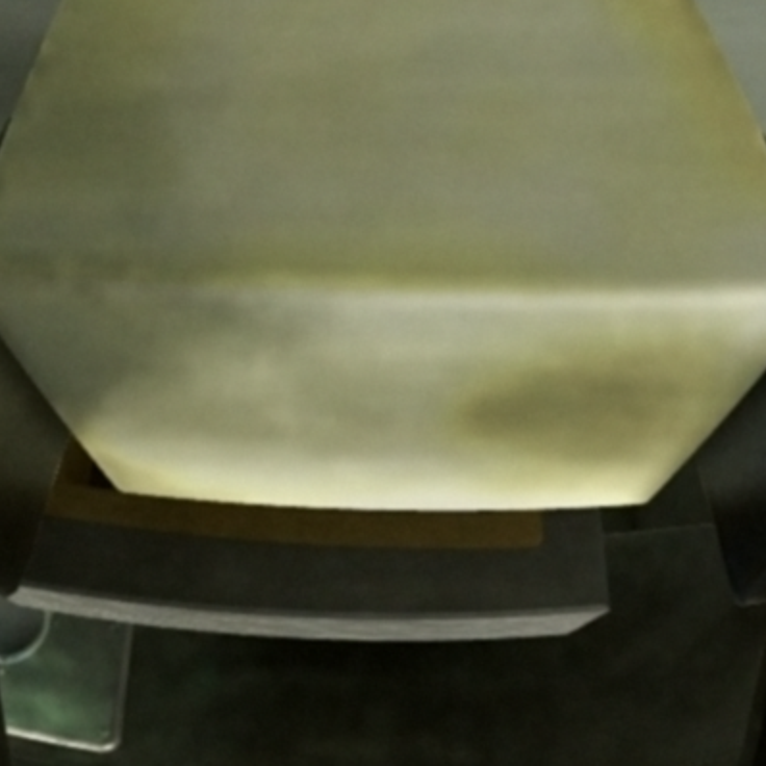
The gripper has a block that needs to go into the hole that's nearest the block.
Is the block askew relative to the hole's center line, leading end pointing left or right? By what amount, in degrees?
right, 0.6°
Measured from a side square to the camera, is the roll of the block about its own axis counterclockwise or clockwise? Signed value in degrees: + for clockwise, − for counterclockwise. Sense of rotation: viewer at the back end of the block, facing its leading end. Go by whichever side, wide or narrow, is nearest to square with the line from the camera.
-2.9
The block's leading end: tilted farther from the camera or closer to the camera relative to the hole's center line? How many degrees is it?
farther, 1.1°
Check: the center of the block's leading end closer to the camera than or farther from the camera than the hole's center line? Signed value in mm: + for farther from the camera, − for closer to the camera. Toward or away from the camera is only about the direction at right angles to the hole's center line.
-9.4
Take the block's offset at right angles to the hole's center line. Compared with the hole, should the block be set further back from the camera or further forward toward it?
Further back
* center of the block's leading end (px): [380, 313]
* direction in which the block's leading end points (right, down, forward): [0.02, 0.64, 0.77]
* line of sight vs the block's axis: 30.6°
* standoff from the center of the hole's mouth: 21.6 mm
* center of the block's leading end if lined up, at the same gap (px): [270, 249]
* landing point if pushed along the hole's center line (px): [374, 398]
